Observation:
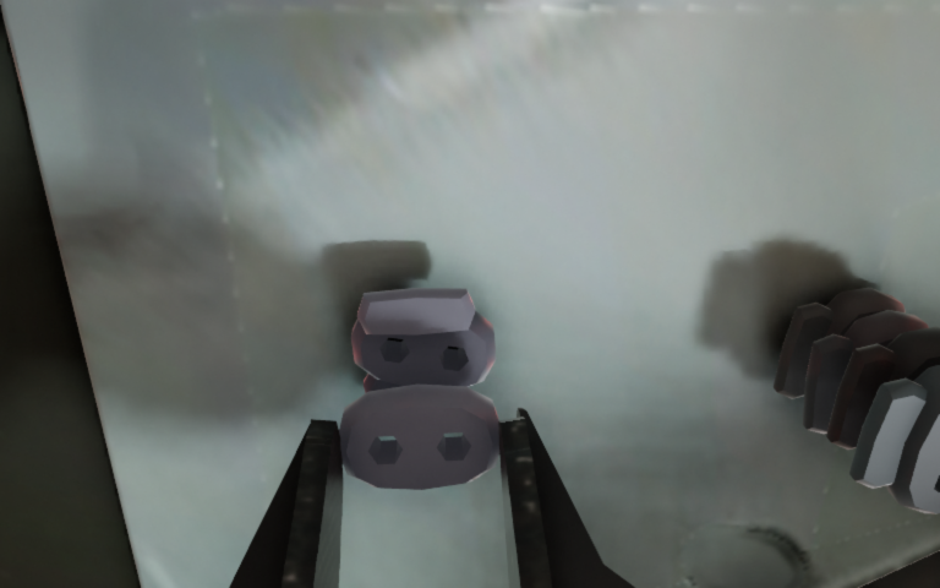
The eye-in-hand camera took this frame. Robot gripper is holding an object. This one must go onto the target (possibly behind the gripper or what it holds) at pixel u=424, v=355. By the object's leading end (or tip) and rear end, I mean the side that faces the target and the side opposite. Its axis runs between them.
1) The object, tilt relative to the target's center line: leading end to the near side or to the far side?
Far side
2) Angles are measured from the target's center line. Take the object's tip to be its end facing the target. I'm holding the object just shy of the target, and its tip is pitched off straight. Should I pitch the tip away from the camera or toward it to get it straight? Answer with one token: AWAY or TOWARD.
TOWARD
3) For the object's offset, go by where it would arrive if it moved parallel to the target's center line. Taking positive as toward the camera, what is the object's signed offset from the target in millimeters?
-5.3 mm
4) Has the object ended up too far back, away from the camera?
Yes
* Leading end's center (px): (420, 425)
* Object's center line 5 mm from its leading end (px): (420, 441)
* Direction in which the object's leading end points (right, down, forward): [-0.04, -0.26, 0.96]
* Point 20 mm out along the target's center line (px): (424, 429)
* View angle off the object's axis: 25 degrees
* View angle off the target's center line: 28 degrees
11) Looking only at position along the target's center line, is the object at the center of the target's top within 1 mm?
No
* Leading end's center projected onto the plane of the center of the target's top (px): (421, 386)
